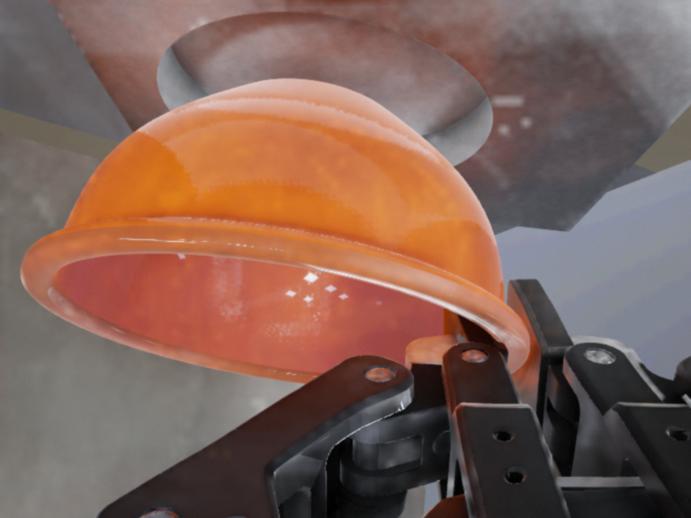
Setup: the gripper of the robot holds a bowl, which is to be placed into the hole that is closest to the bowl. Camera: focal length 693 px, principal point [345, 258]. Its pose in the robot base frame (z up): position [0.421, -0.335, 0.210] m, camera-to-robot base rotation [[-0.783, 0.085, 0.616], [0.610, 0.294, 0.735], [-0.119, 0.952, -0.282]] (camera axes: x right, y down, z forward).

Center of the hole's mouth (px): [324, 116]
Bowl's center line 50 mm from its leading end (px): [279, 325]
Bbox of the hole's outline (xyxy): [156, 12, 492, 183]
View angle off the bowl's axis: 60 deg
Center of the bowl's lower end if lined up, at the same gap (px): [323, 123]
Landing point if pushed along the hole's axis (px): [313, 127]
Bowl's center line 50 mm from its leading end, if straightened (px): [283, 329]

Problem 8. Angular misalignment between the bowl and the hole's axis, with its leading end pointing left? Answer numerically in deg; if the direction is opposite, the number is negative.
-1

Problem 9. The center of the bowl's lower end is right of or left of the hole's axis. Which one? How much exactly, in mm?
Left, 2 mm

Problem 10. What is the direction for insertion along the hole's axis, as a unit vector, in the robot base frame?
[0.00, 0.00, -1.00]

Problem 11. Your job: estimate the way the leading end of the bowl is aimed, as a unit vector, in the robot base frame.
[0.03, 0.06, -1.00]

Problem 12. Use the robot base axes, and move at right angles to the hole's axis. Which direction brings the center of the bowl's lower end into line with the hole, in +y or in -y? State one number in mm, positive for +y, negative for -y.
-3

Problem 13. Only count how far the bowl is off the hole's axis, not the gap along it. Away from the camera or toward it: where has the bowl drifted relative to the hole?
Away from it

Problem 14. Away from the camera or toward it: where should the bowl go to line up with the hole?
Toward it

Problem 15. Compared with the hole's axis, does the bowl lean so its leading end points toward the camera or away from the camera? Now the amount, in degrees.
Away, 4 deg

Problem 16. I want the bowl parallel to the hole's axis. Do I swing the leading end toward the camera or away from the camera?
Toward
